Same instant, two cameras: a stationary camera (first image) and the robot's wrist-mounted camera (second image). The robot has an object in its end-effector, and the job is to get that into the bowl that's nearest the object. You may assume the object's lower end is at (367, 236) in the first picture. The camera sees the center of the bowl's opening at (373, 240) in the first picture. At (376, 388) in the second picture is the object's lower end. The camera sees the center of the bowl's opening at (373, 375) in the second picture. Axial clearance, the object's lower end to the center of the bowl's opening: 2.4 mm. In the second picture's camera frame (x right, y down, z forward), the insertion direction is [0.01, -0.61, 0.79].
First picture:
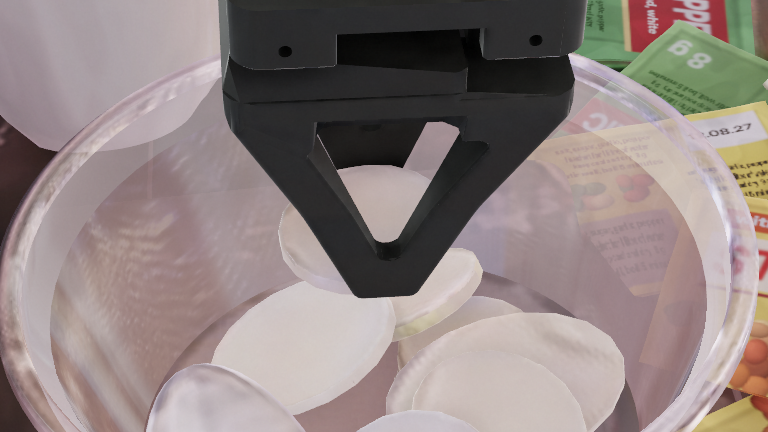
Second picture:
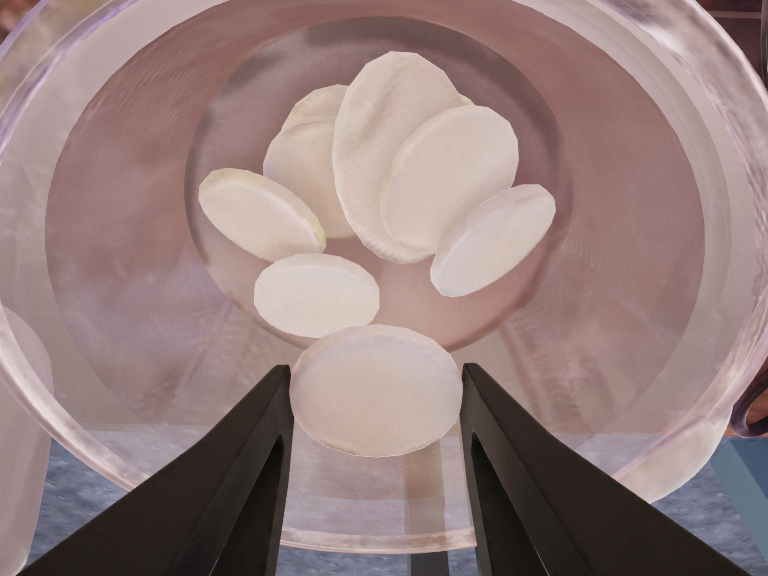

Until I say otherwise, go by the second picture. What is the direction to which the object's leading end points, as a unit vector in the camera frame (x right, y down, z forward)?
[-0.05, -0.60, 0.80]
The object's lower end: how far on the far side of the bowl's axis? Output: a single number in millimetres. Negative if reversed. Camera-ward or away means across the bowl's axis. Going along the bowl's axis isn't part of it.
+1.4
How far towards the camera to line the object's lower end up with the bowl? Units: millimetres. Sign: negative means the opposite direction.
+1.4
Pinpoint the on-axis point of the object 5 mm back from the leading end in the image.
(377, 405)
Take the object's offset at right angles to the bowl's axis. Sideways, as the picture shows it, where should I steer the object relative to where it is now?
Further left
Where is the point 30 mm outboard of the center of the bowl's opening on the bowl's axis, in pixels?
(369, 496)
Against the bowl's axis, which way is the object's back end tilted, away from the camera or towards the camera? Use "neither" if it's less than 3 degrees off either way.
neither
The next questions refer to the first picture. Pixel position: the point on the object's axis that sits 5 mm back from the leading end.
(365, 220)
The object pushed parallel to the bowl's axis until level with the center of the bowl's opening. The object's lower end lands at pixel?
(367, 243)
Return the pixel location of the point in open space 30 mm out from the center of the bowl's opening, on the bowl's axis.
(365, 142)
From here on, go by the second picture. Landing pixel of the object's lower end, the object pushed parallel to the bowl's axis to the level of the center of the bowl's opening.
(376, 380)
